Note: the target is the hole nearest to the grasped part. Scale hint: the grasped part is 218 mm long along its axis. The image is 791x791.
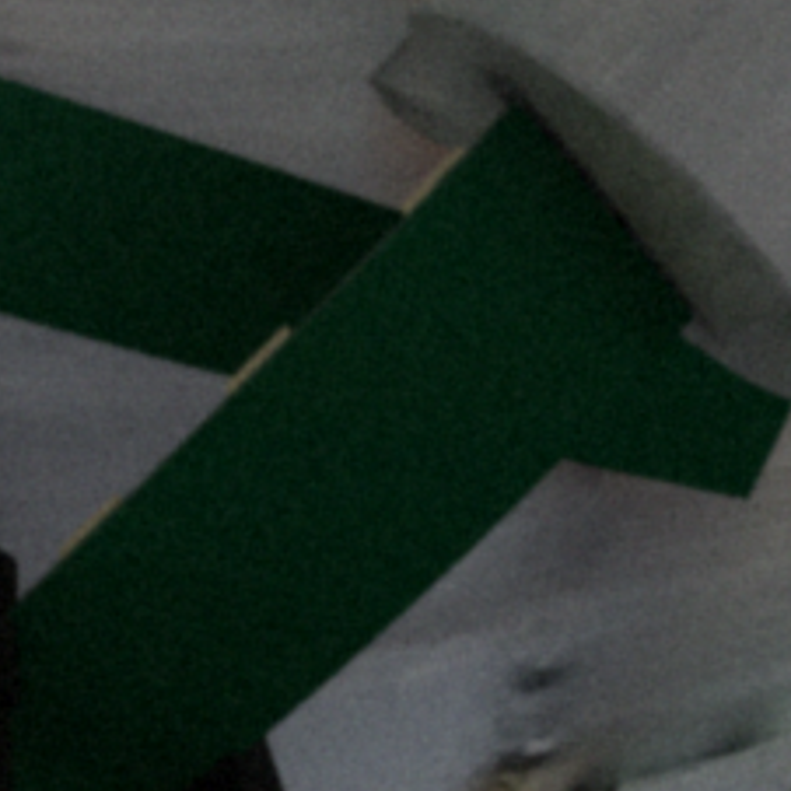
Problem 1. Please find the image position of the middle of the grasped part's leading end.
(608, 211)
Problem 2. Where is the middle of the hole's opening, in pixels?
(609, 213)
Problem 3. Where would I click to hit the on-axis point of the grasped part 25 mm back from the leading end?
(421, 408)
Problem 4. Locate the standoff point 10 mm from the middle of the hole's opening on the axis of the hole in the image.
(539, 291)
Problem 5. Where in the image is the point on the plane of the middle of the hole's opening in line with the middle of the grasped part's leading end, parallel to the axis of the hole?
(611, 208)
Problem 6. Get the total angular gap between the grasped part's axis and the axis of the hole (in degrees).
0.9
